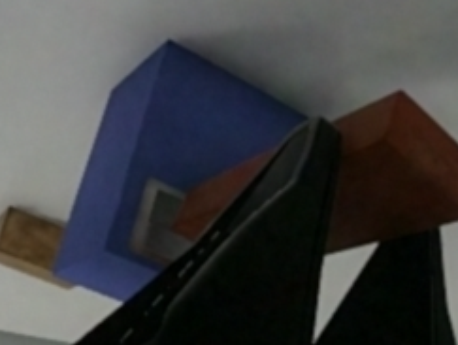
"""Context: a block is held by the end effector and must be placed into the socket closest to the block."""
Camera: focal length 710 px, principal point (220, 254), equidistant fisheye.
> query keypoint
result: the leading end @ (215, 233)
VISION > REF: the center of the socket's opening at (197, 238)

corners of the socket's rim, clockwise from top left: (157, 188), (247, 229), (235, 286), (141, 247)
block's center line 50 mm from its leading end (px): (322, 195)
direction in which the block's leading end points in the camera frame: [-0.54, 0.17, 0.83]
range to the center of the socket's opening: 21.8 cm
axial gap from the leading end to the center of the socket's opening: 5 mm
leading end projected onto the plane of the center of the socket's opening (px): (207, 237)
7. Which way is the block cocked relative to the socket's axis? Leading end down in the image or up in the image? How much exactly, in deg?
up, 1°
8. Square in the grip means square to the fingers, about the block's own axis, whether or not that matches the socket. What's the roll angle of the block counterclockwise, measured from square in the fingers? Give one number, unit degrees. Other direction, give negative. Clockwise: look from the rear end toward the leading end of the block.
+2
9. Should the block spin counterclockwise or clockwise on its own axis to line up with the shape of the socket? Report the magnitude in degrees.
counterclockwise, 10°
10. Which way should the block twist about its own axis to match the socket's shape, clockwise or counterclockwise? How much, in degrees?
counterclockwise, 10°
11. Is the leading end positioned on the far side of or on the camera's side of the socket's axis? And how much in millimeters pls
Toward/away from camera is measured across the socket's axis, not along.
far side, 4 mm
